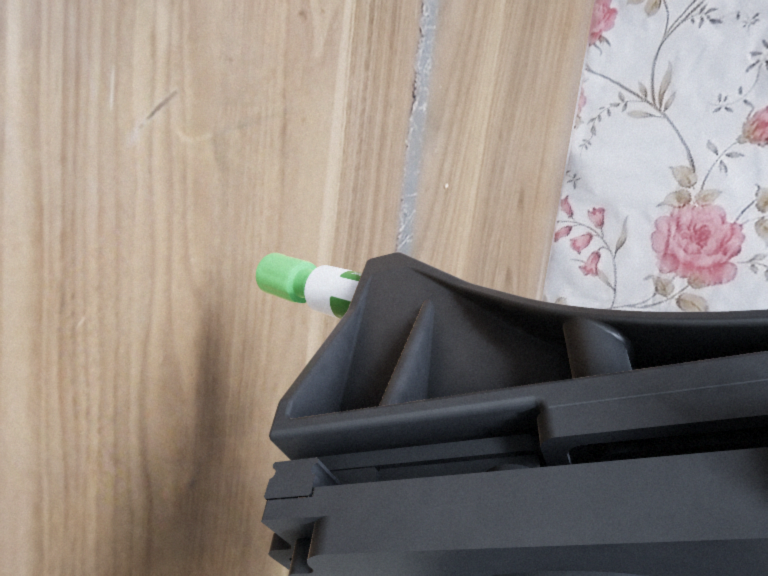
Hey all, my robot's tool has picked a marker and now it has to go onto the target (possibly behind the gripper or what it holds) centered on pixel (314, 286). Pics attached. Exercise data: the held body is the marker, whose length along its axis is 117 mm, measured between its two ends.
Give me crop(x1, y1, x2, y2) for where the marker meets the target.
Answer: crop(250, 240, 360, 350)
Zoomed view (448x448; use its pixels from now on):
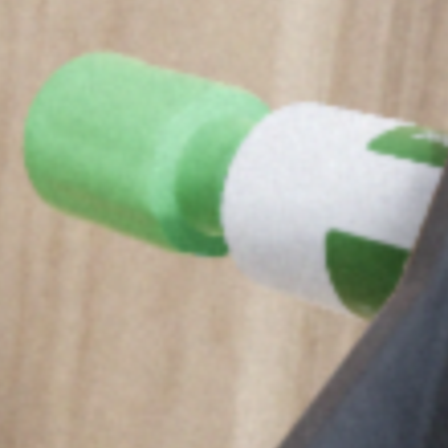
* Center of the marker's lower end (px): [294, 197]
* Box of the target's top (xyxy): [217, 131, 308, 244]
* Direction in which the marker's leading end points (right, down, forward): [-0.73, -0.17, 0.66]
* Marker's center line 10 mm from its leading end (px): [369, 217]
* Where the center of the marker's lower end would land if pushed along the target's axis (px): [238, 179]
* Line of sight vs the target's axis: 41°
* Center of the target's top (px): [263, 187]
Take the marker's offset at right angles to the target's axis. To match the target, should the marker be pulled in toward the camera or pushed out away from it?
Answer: Pushed out
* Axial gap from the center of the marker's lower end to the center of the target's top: 0.008 m
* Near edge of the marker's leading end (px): [222, 175]
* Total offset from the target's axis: 0.003 m
